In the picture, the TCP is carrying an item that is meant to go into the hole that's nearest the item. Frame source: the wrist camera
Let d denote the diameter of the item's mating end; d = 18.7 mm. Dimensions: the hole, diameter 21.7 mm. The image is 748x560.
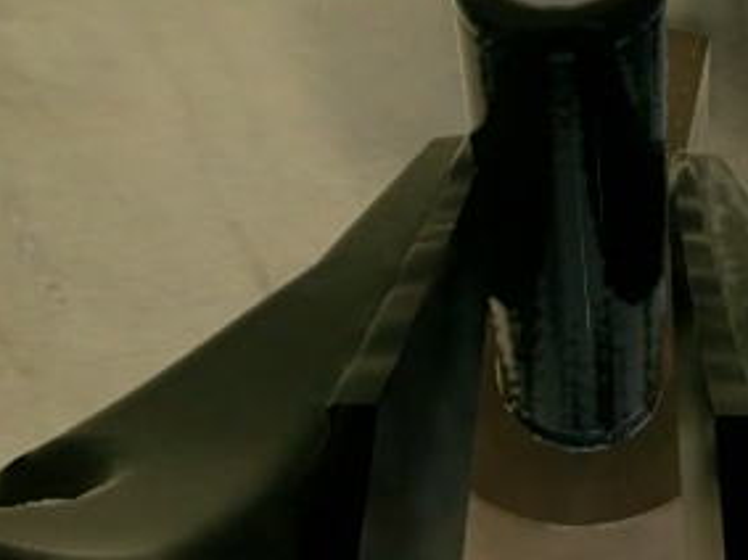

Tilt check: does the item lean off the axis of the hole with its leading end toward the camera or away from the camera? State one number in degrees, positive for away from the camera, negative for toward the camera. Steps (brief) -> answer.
Leading end at [582, 380]
50 mm back along its center line: [566, 76]
If it were straight, that would be at [558, 86]
The difference has a component of 9.4 px away from the camera
At about 8.23 px/mm, that's 9.4 / 8.23 = 1.1 mm
Its tail end leans asin(1.1 / 50) = 1° that way, so its leading end points toward the camera
Answer: -1
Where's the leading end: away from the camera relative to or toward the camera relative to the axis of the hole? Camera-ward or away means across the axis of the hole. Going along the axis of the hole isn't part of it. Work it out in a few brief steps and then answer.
Leading end at [582, 380], hole at [583, 359]
Gap along the axis ≈ 10.5 mm
Pushed straight in, it lands at [586, 427]
Its miss has a component of 67.7 px toward the camera
Scale that way ≈ 7.51 px/mm
Offset = 67.7 / 7.51 = 9.0 mm
Answer: Toward
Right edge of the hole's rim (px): [671, 350]
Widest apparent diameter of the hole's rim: 175 px
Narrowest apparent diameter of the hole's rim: 157 px
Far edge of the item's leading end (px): [577, 311]
